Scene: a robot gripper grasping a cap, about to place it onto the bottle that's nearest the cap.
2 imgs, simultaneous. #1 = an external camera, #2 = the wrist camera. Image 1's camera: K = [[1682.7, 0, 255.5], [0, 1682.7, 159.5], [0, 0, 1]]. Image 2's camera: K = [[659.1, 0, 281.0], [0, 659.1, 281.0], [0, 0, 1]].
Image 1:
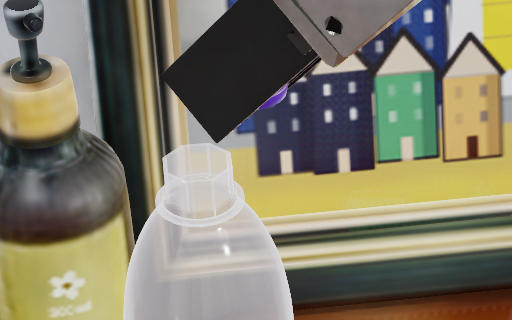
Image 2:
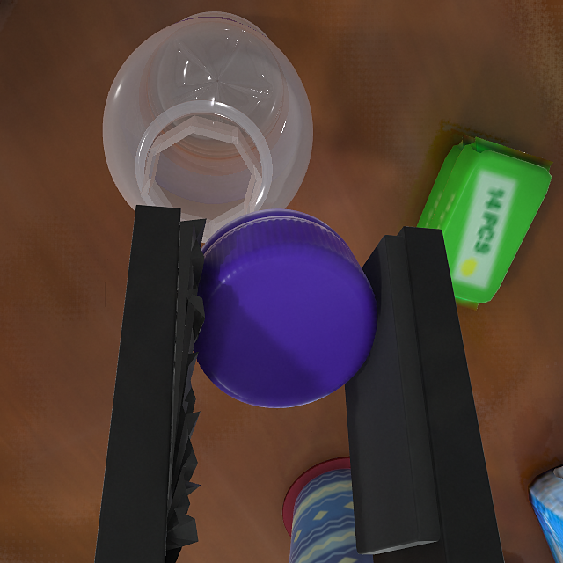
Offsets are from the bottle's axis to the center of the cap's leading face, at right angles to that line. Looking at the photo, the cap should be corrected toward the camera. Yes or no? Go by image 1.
Yes
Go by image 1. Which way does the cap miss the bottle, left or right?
right
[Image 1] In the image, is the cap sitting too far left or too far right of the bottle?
Right
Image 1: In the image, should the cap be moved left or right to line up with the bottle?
Left
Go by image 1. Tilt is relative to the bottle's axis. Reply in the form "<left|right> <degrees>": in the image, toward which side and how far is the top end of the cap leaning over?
right 5.9
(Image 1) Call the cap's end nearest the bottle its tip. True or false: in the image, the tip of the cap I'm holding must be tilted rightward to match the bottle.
True
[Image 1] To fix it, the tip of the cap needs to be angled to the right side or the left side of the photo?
It needs to be angled to the right side.
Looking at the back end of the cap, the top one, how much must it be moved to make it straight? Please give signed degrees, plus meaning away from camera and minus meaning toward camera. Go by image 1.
-2.0°
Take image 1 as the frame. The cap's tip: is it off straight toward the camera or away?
Toward, by 2.0°.
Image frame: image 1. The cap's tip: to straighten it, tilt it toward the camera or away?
Away, by 2.0°.
